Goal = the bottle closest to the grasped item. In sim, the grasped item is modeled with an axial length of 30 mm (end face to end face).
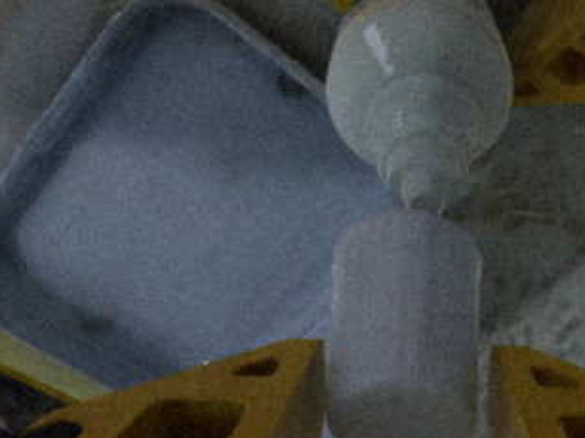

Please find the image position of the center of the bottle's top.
[424, 206]
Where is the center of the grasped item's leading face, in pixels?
[407, 263]
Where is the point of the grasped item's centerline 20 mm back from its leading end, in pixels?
[403, 362]
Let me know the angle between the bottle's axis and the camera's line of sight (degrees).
31
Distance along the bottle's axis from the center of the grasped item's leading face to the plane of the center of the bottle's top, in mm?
5.3 mm
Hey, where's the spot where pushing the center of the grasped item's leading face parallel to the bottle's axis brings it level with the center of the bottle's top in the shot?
[407, 245]
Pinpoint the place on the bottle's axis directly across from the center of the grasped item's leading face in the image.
[425, 223]
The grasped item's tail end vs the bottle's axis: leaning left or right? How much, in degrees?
1° left
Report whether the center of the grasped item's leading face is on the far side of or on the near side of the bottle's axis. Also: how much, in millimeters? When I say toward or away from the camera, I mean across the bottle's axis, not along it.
8.1 mm to the far side
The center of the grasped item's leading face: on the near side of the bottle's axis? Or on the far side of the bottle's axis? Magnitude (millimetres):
8.1 mm to the far side
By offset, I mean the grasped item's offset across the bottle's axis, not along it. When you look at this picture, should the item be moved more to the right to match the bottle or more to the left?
right
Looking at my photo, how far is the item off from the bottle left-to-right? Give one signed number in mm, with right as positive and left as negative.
-3.0 mm
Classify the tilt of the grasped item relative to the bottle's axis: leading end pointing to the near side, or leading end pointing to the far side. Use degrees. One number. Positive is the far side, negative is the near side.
-8
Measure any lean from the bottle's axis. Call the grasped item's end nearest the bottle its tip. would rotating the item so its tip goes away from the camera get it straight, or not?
yes
